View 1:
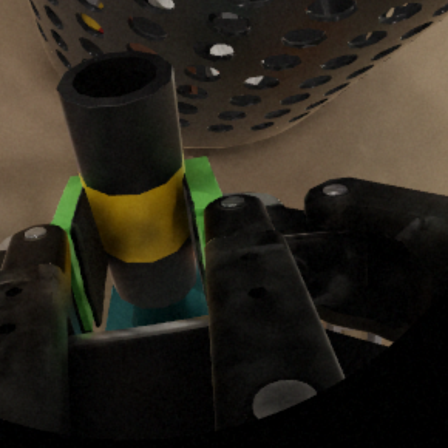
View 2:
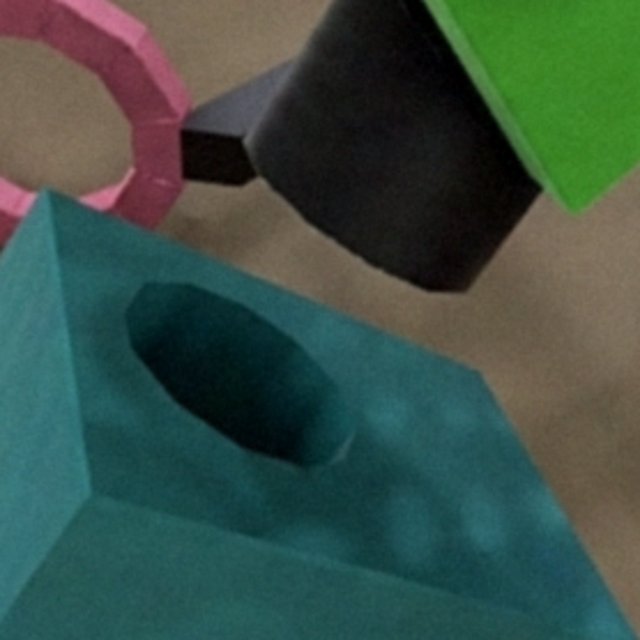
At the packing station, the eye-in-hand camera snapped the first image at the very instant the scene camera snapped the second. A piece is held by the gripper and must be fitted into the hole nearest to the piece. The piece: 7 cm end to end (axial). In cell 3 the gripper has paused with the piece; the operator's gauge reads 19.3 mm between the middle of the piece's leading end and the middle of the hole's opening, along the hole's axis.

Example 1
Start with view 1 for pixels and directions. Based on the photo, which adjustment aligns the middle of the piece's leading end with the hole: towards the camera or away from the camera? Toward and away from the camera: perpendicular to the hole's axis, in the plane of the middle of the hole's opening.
Towards
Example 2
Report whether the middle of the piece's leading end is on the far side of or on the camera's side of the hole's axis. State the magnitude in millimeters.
Far side, 3.0 mm
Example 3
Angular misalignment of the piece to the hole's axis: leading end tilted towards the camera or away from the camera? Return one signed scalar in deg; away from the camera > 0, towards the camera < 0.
0
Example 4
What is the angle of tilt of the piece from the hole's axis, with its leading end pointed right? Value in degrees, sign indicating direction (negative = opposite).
2
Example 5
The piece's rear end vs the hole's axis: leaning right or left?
Left
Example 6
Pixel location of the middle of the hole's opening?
(171,314)
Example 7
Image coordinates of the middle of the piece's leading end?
(154,274)
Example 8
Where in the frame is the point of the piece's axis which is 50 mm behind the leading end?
(128,147)
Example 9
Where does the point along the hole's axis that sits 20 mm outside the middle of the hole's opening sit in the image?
(165,279)
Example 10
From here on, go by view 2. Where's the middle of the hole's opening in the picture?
(243,368)
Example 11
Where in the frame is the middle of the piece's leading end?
(358,211)
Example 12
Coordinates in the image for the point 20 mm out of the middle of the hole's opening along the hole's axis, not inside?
(354,215)
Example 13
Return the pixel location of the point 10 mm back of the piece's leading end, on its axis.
(415,129)
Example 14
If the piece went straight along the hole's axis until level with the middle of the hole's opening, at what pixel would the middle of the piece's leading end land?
(254,354)
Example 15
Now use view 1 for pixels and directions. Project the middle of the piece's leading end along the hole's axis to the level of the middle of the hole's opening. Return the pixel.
(161,309)
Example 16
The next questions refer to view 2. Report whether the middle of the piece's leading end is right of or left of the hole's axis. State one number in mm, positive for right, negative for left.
0.1
